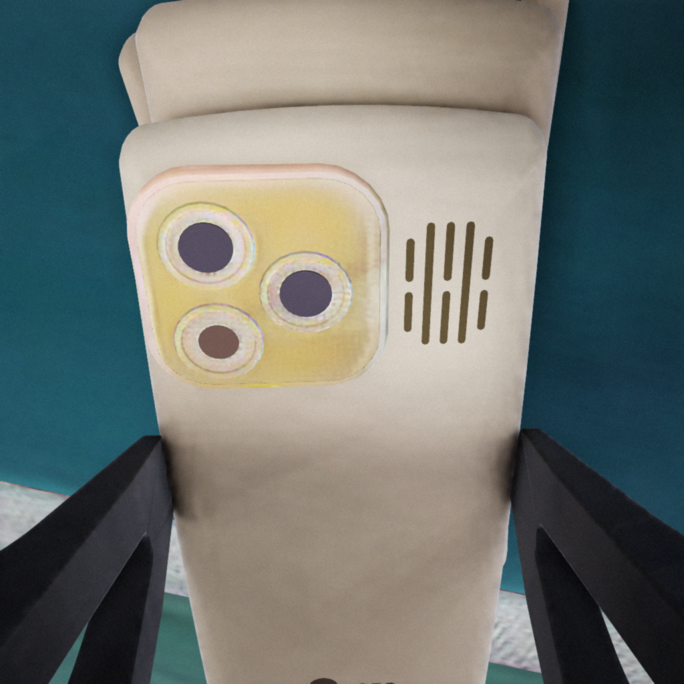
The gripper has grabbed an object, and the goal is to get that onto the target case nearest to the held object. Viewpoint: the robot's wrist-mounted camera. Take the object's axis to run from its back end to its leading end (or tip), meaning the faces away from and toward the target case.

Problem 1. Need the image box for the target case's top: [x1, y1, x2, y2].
[135, 53, 529, 617]

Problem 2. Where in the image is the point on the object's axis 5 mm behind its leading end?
(343, 536)

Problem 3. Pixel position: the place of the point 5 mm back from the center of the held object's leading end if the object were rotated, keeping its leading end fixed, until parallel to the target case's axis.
(338, 538)

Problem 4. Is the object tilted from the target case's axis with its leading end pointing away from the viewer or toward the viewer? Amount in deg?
10° away

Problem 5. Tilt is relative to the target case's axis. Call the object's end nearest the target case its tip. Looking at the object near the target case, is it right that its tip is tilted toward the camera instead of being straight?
No

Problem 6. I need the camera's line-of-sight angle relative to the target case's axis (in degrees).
48

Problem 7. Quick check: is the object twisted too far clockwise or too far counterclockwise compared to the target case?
clockwise

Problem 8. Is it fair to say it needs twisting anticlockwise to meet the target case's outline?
Yes

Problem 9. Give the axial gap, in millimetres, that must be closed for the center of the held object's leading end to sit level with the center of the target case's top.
14 mm

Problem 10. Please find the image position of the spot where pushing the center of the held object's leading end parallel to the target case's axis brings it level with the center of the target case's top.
(353, 448)

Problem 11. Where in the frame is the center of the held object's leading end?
(342, 513)

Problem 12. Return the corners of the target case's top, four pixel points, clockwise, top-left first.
(135, 56), (529, 53), (471, 617), (266, 597)

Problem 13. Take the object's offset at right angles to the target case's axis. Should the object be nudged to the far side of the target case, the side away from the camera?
No

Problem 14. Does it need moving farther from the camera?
No.

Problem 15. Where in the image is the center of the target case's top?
(352, 418)

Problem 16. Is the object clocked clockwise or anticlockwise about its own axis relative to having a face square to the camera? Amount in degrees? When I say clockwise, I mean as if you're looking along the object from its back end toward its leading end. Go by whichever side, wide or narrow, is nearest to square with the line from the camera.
0°

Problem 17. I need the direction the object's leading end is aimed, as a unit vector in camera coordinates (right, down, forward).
[-0.02, -0.55, 0.84]

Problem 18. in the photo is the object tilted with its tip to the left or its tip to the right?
left

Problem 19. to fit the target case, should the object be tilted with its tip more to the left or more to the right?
right
